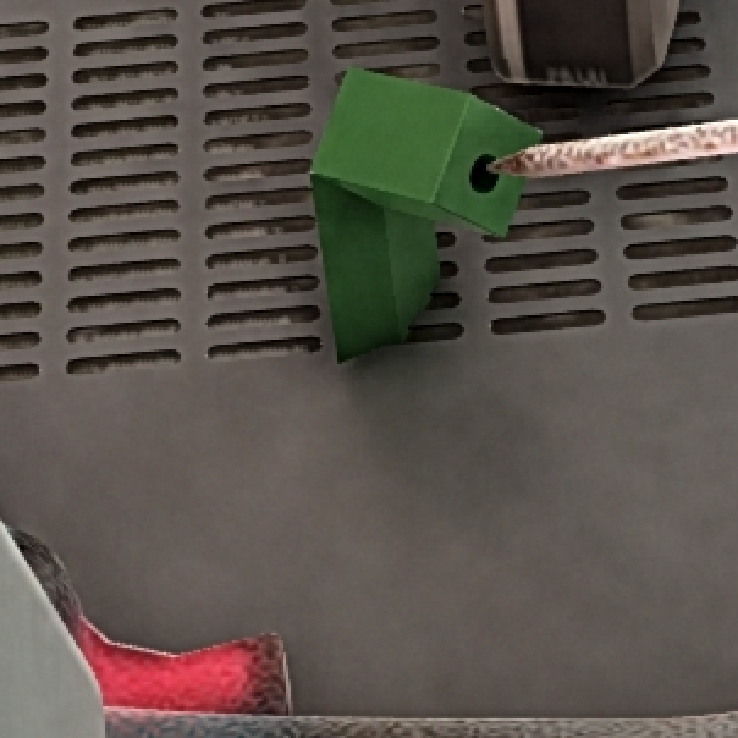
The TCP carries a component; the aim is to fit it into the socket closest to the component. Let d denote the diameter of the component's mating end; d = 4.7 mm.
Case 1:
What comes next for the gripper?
Swing the component's tail end 16° toward the bottom of the picture and 3° toward the viewer, pivoting on its leading end. Move the component 1.1 mm toward the bottom of the picture and 1.5 mm away from the viewer. Then guide it straight in.
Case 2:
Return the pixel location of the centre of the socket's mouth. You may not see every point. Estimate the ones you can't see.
x=484, y=174
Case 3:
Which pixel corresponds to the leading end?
x=489, y=167
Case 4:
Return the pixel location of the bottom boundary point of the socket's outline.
x=479, y=194
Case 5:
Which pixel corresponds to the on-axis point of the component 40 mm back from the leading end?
x=701, y=140
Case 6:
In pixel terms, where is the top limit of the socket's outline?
x=489, y=154
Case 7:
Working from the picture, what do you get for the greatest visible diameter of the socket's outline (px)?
42 px
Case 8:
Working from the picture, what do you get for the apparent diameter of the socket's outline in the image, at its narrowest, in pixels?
28 px
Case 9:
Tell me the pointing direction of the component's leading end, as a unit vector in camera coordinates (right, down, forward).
[-0.77, 0.09, 0.63]
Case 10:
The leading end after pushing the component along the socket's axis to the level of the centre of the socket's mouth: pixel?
x=480, y=165
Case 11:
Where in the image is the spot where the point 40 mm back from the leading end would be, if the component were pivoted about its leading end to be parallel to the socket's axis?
x=682, y=215
